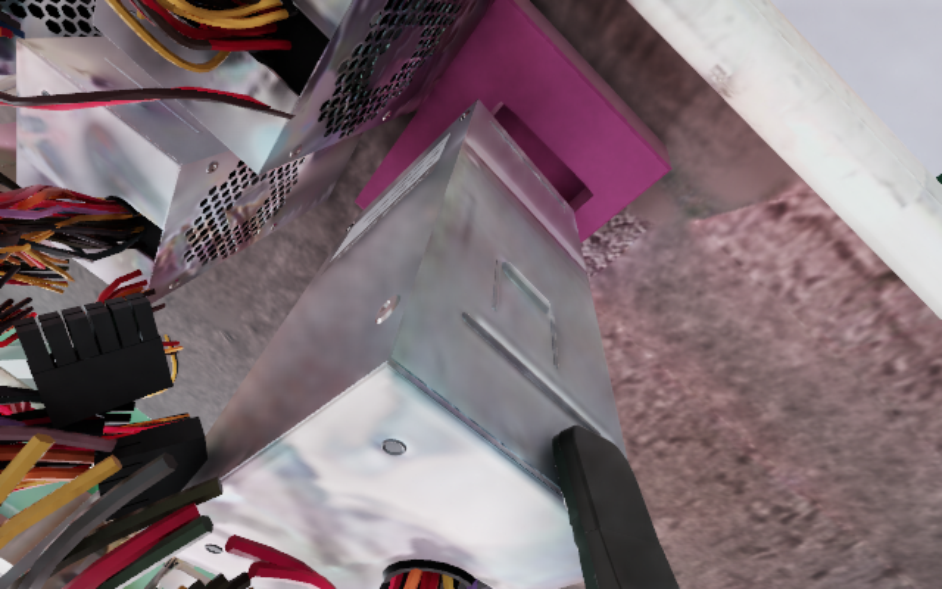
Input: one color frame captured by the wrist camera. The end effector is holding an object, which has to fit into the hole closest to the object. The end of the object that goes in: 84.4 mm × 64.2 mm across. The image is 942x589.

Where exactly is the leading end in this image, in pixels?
(458, 216)
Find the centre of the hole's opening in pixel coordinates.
(493, 205)
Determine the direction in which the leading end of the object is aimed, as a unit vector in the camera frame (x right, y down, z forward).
[0.09, -0.58, 0.81]
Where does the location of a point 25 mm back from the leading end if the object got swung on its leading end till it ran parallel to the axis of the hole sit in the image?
(440, 237)
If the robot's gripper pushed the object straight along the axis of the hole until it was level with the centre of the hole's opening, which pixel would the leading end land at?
(481, 190)
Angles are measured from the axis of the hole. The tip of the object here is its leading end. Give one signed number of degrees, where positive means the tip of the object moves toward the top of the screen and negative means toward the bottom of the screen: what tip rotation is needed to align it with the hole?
-4
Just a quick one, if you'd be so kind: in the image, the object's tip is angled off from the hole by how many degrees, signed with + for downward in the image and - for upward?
-4°
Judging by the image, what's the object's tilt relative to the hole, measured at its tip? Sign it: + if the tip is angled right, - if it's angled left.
-12°
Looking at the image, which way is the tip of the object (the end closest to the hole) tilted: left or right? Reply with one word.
left
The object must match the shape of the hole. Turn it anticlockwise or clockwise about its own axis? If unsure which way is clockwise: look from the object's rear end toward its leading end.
anticlockwise
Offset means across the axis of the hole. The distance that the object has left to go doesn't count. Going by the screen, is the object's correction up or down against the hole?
The correction is down on the screen.
